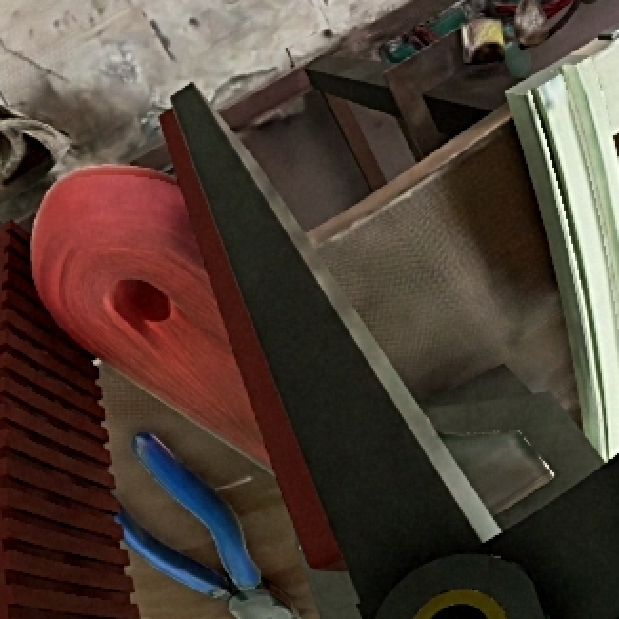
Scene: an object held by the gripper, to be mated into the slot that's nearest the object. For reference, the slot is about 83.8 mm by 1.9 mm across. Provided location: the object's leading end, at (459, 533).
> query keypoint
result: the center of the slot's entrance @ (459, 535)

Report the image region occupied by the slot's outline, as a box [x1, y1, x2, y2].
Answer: [363, 478, 551, 583]
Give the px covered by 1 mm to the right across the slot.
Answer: 2.6
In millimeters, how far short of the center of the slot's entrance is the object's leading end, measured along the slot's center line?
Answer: Hard to tell at this size: about 0 to 24 mm. A closer look would settle it.
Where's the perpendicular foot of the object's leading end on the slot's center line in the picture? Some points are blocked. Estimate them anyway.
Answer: (457, 531)
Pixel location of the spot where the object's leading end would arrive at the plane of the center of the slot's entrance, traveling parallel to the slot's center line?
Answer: (462, 537)
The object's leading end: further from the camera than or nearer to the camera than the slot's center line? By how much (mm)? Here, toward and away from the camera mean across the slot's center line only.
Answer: nearer, 1.4 mm
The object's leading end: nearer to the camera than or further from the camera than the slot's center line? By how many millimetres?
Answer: nearer, 1.4 mm
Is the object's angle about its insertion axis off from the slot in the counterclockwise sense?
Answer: No.
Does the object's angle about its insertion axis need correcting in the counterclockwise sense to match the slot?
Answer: Yes.
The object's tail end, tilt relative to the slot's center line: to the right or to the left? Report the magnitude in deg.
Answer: left, 6.7°
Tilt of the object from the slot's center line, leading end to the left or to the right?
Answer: right
